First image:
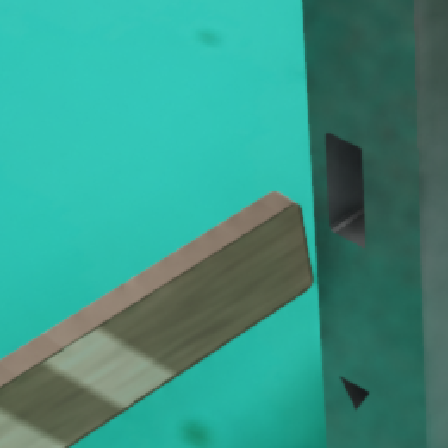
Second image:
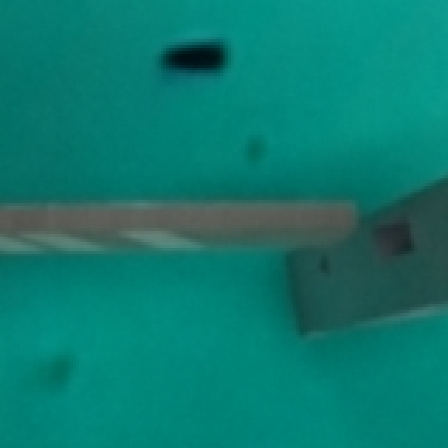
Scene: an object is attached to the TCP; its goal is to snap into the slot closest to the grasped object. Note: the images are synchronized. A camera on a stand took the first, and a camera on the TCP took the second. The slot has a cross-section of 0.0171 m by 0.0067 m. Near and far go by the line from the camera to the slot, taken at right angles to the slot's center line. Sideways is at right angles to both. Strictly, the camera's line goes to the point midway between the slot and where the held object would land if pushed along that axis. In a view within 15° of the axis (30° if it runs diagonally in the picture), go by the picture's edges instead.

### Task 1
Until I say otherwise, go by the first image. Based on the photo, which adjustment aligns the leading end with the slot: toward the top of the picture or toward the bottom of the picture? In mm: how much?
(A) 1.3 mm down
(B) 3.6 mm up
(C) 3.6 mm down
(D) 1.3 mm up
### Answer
D
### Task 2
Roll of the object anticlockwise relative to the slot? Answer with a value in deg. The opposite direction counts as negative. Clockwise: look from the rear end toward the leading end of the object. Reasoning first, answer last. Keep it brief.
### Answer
Across its leading end, its midline runs from (288, 192) to (305, 276)
Matched to the slot, that would run from (290, 194) to (303, 275)
So it's rolled about 4° anticlockwise
=> 4
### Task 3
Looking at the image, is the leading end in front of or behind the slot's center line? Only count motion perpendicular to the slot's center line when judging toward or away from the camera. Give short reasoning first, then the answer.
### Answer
The first image: leading end at (297, 235), slot at (345, 190)
The second image: leading end at (347, 224), slot at (391, 239)
Let g be the gap along the axis, d the offset away from the first image's camera, and s the offset downward in the first image
s ≈ 1.3 mm
In the first image it looks 9.0 mm out along the axis: 0.81 g + 0.58 d = 9.0
In the second image it looks -3.9 mm across the axis (down is positive): -0.61 d + 0.8 s = -3.9
Solving: g = 5.3 mm, d = 8.1 mm
=> Behind
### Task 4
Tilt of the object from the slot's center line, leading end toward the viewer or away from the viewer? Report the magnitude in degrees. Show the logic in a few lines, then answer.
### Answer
Leading end at (297, 235)
30 mm back along its center line: (125, 344)
If it were straight, that would be at (143, 342)
The difference has a component of 18.9 px away from the viewer
At about 3.83 px/mm, that's 18.9 / 3.83 = 4.9 mm
Its rear end leans asin(4.9 / 30) = 9° that way, so its leading end points toward the viewer
=> Toward, 9°
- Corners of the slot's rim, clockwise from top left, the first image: (324, 130), (361, 148), (365, 249), (329, 230)
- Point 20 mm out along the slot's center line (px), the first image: (245, 260)
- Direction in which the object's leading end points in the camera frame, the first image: [0.78, -0.47, 0.41]
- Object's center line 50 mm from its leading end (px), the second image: (76, 227)
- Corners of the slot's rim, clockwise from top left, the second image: (370, 228), (407, 212), (414, 250), (377, 263)
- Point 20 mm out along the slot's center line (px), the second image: (288, 254)
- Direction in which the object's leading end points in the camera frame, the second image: [0.98, -0.02, 0.17]
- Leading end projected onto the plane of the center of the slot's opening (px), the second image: (373, 220)
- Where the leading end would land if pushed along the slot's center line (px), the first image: (322, 217)
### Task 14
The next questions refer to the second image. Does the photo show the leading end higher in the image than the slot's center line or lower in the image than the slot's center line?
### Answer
Higher
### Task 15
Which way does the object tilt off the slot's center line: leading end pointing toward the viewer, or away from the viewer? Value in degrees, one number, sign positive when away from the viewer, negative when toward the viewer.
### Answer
-6
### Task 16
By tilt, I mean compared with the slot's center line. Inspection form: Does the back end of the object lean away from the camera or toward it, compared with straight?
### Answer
The back end leans 6° away from the camera.
